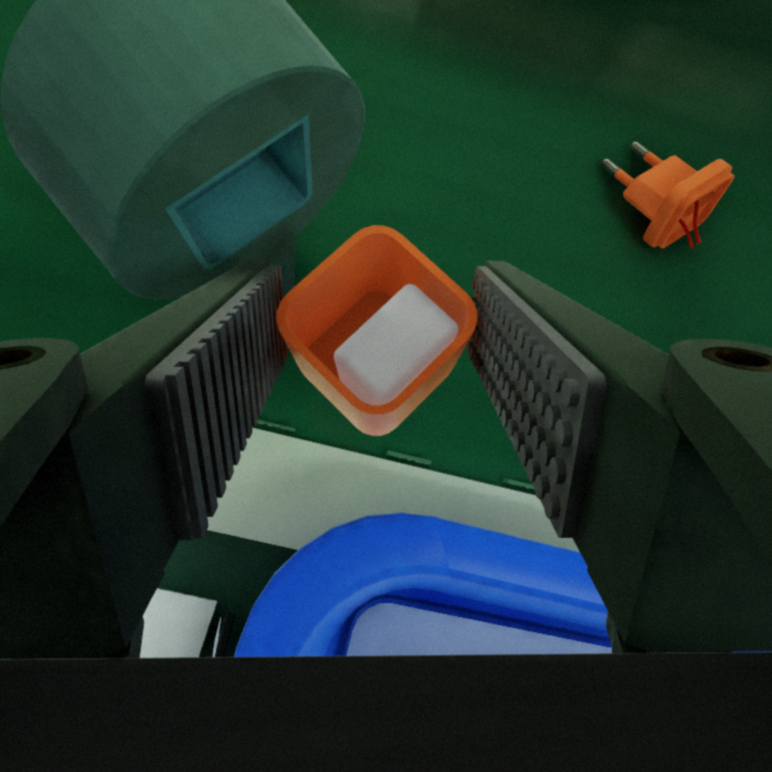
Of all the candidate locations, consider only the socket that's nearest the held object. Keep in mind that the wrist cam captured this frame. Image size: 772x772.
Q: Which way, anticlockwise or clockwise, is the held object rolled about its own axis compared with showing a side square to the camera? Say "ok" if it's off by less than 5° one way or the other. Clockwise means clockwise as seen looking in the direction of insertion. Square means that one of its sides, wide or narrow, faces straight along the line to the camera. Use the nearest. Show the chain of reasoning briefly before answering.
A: Across its leading end, its midline runs from (285, 333) to (369, 257)
Square to the camera, that would run from (288, 336) to (368, 251)
So it's rolled about 14° clockwise
Answer: clockwise

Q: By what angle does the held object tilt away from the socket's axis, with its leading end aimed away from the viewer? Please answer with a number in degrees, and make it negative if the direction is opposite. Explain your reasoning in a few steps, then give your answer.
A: If it were straight, the held object would be seen about 76° from end-on
It's seen about 70° from end-on
Its tail end leans 76 - 70 = 6° toward the viewer, so its leading end points away from the viewer
Answer: 6

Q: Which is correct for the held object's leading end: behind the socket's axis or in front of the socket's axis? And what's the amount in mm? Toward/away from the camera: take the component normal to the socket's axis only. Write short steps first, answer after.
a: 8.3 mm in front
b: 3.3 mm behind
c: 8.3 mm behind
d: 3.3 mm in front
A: Leading end at (328, 294), socket at (251, 202)
Gap along the axis ≈ 30.5 mm
Pushed straight in, it lands at (248, 196)
Its miss has a component of 6.7 px toward the viewer
Scale that way ≈ 2.01 px/mm
Offset = 6.7 / 2.01 = 3.3 mm
Answer: d

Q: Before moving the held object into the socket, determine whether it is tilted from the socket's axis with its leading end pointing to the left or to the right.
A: left

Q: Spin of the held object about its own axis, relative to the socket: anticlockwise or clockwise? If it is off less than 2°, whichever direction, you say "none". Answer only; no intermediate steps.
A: none

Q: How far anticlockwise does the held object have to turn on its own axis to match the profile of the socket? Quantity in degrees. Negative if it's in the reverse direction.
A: 0

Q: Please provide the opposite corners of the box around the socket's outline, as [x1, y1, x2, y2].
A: [174, 122, 308, 267]

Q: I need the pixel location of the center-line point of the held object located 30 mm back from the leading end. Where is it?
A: (419, 381)

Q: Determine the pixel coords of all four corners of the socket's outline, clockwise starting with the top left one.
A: (174, 208), (302, 122), (308, 198), (209, 267)

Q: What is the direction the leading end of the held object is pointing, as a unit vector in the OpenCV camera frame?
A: [-0.71, -0.69, 0.15]

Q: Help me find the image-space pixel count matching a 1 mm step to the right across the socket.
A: 4.1

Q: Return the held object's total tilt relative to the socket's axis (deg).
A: 9°
